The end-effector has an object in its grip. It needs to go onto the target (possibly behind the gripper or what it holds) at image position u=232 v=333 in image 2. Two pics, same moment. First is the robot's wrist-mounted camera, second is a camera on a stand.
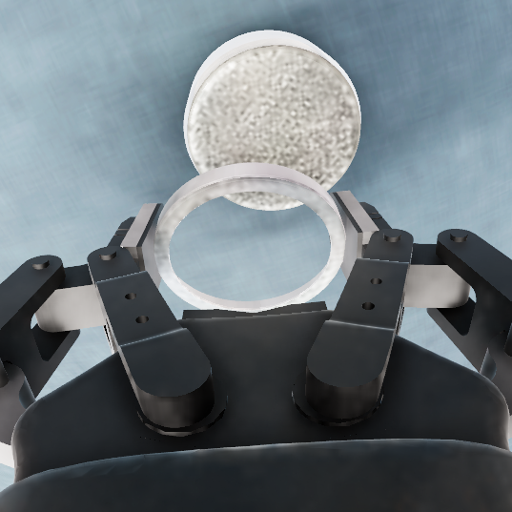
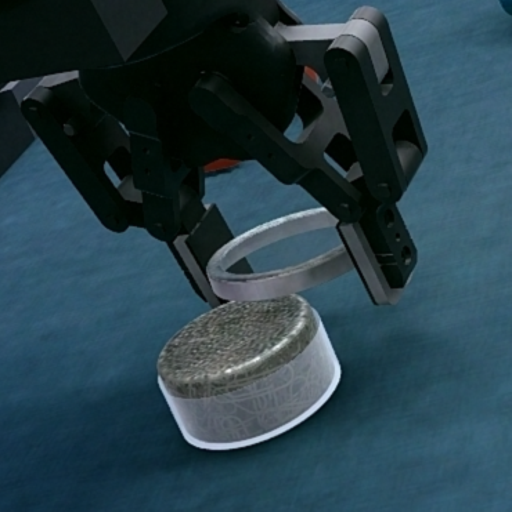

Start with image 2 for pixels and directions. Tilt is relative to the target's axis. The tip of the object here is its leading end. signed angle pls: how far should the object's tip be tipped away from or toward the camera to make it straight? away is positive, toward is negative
+4°

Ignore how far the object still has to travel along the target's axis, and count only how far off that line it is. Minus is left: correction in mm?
-30.5 mm

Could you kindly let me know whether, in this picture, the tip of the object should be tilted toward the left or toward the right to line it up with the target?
The tip should be tilted toward the right.

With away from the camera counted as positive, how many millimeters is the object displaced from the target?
20.3 mm
